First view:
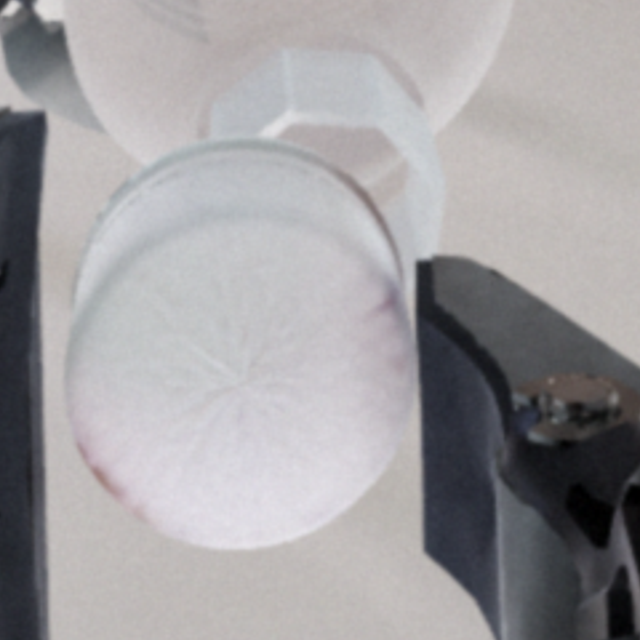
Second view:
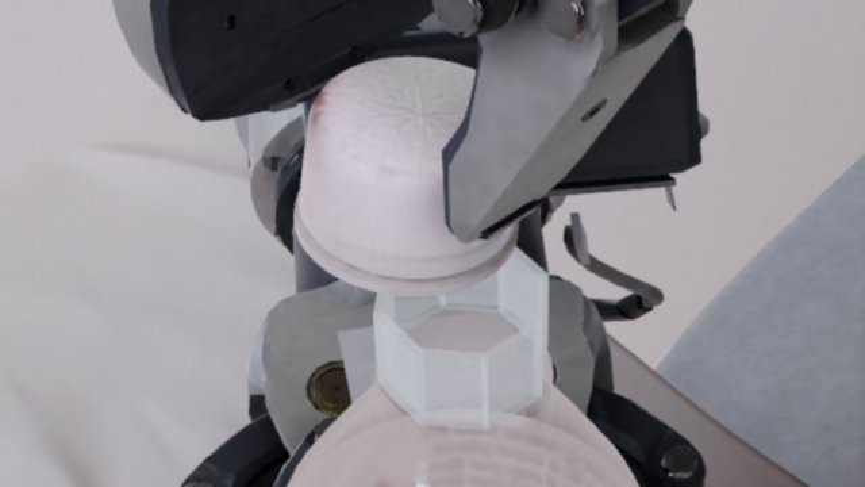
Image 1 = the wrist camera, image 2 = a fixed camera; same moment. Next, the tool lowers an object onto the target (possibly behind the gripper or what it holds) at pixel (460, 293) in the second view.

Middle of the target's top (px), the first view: [324, 224]
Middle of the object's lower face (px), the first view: [239, 297]
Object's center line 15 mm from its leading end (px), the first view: [240, 367]
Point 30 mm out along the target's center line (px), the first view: [347, 398]
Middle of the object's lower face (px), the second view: [406, 221]
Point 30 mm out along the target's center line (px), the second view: [457, 148]
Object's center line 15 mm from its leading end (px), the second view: [413, 142]
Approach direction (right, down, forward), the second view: [0.02, 0.70, 0.72]
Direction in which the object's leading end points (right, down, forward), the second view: [-0.08, 0.76, 0.64]
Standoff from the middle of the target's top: 10.1 mm
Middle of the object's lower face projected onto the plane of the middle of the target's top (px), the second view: [408, 268]
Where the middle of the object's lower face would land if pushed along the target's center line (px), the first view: [238, 244]

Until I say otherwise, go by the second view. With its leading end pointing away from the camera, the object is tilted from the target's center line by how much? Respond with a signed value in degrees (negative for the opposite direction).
-6

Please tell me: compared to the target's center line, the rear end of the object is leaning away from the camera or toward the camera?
Away

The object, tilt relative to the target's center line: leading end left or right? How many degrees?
Left, 6 deg

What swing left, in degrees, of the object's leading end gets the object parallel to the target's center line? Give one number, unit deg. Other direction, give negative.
-6

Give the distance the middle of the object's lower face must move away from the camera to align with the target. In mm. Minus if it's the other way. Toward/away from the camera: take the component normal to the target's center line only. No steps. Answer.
-5.6

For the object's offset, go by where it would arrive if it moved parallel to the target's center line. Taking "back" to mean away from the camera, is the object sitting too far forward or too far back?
too far back
